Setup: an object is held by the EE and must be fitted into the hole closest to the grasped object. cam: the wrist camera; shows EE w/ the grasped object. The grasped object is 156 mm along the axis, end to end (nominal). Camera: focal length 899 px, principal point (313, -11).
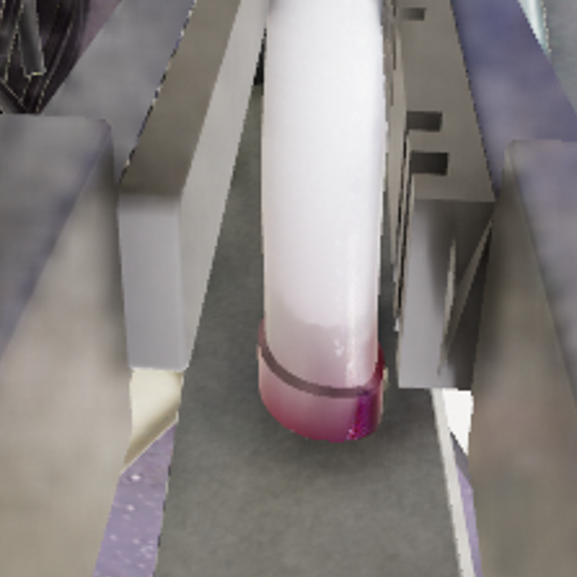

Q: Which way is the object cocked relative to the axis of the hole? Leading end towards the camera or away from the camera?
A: towards

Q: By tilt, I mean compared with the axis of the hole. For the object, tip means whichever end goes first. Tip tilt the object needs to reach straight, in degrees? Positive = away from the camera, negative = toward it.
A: +4°

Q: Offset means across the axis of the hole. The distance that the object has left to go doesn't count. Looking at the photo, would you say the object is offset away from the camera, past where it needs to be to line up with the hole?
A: No

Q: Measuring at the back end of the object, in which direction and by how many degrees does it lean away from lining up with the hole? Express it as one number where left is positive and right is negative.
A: -16°

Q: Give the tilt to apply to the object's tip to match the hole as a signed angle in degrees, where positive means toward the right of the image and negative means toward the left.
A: +16°

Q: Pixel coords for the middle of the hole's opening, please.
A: (325, 381)

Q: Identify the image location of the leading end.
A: (319, 393)

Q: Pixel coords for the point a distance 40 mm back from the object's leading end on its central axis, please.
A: (333, 82)

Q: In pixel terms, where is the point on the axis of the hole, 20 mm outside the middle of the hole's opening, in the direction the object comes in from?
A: (289, 261)

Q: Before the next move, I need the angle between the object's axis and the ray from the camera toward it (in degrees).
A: 48°

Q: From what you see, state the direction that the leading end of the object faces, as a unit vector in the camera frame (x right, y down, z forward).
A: [-0.03, 0.95, 0.31]

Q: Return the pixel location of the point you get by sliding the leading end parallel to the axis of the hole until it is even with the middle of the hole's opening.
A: (327, 418)

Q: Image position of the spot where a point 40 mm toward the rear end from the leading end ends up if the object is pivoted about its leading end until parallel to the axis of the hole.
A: (233, 114)
